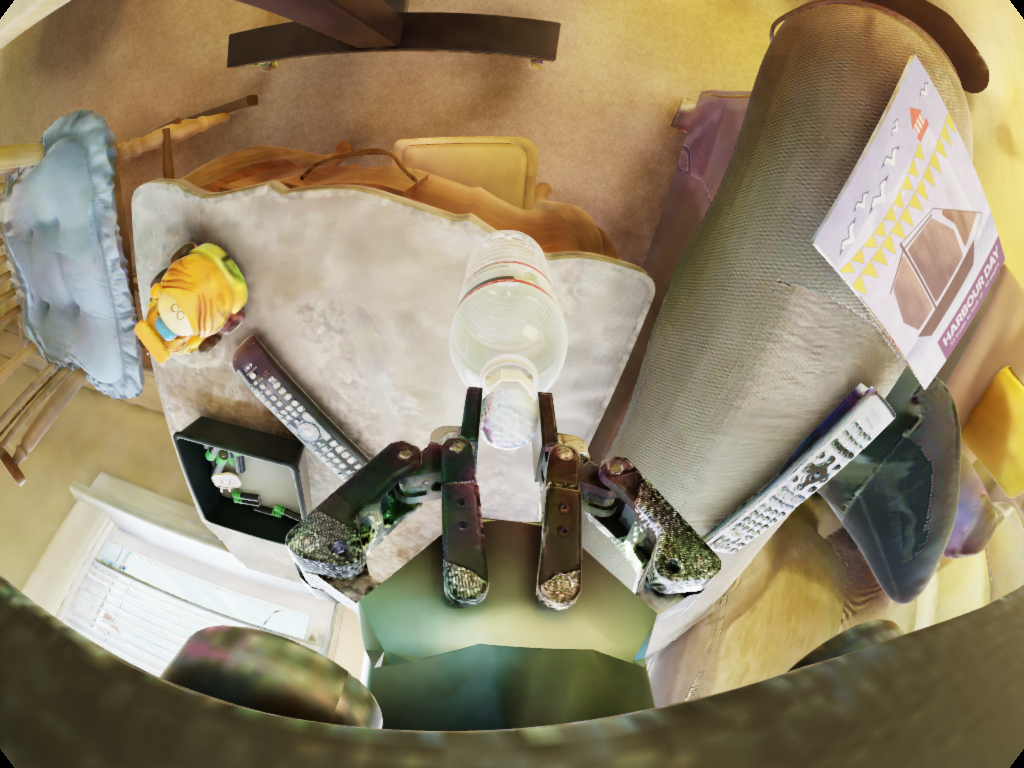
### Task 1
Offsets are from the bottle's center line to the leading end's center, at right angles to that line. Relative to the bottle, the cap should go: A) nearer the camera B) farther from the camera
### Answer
A

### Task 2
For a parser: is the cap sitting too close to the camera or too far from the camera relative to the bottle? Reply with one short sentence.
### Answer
It is too far from the camera.

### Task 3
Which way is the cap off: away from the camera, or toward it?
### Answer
away

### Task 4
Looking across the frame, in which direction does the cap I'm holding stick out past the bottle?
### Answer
To the left.

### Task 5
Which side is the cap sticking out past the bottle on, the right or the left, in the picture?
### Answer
left
